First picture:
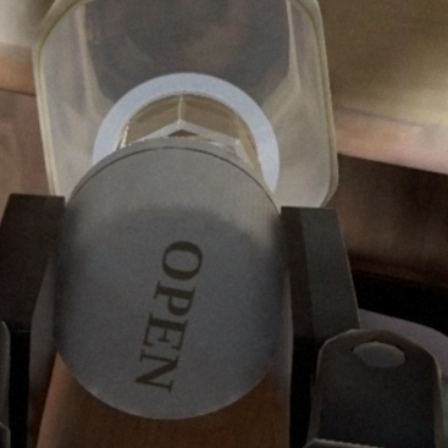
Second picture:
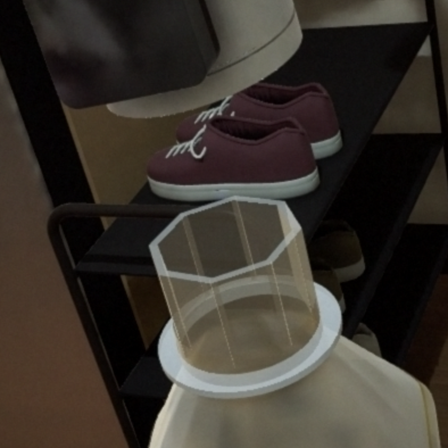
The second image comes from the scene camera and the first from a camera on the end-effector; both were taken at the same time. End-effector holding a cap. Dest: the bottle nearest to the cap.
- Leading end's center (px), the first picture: (171, 241)
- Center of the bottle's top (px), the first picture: (184, 199)
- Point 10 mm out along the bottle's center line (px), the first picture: (184, 219)
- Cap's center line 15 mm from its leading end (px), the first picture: (169, 294)
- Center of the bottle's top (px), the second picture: (223, 236)
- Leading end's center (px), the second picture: (203, 67)
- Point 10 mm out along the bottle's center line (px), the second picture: (209, 184)
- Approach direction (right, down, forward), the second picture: [0.22, 0.81, 0.55]
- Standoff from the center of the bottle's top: 29 mm
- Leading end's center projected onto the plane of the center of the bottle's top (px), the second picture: (244, 229)
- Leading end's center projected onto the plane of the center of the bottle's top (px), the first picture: (174, 179)
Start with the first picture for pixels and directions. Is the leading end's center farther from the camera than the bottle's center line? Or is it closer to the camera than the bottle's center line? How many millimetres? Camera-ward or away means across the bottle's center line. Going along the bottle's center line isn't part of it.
3 mm closer
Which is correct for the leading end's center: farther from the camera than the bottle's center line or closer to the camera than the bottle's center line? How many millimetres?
3 mm closer
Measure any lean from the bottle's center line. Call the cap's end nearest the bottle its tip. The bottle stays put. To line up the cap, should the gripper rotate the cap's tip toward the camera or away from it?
Rotate the tip 5.6° away from the camera.
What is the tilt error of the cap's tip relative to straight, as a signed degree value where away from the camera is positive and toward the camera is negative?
-5.6°
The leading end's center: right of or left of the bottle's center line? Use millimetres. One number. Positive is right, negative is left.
-2
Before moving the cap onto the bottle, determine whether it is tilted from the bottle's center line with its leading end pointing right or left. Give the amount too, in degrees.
0.1° right
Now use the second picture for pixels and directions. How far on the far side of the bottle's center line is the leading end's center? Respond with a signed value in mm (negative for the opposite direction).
0
